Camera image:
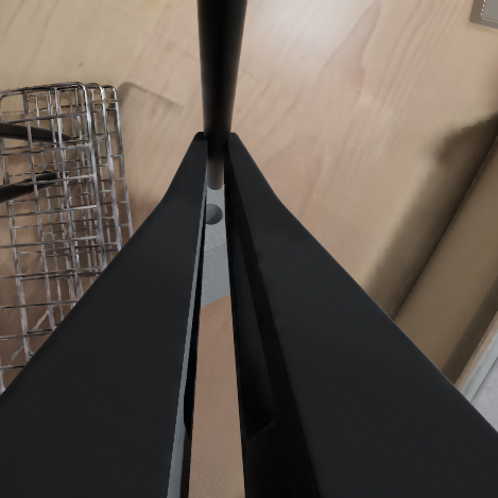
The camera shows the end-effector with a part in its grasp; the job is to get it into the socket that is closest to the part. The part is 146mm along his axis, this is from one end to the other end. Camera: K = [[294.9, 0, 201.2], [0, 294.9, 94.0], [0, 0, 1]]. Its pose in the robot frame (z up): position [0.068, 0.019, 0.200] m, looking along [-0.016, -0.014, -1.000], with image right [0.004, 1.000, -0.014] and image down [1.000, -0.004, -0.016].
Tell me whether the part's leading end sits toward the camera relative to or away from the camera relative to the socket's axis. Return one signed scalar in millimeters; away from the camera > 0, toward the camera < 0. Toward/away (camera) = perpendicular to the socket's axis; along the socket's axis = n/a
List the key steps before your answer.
Leading end at [215, 181], socket at [210, 213]
Gap along the axis ≈ 27.1 mm
Pushed straight in, it lands at [214, 222]
Its miss has a component of 8.9 px toward the camera
Scale that way ≈ 1.84 px/mm
Offset = 8.9 / 1.84 = 4.8 mm
Final answer: -4.8
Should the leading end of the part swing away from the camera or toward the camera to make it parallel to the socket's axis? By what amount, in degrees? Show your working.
If it were straight, the part would be seen about 43° from end-on
It's seen about 16° from end-on
Its rear end leans 43 - 16 = 27° toward the camera, so its leading end points away from the camera
Final answer: 27° toward
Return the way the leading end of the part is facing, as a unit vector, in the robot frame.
[0.53, 0.01, -0.85]
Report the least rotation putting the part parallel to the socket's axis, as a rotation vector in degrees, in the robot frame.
[0, -27, 0]
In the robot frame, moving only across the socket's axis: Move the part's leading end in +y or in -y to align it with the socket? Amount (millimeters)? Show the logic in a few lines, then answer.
Move right ≈ -1.9 mm, along [0.02, 1.00, 0.03]
Move away from the camera ≈ 4.8 mm, along [-0.52, 0.03, -0.85]
y: -1.9 × 1.0 + 4.8 × 0.03 = -1.8 mm
Final answer: 1.8 mm -y
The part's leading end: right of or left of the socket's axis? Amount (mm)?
1.9 mm right
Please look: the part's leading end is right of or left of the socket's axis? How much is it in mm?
1.9 mm right
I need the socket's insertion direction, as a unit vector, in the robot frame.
[0.85, 0.00, -0.52]
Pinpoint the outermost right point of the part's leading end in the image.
[224, 181]
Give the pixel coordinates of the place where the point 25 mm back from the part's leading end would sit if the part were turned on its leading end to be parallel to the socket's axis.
[216, 133]
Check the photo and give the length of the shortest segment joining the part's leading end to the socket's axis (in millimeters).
5.2
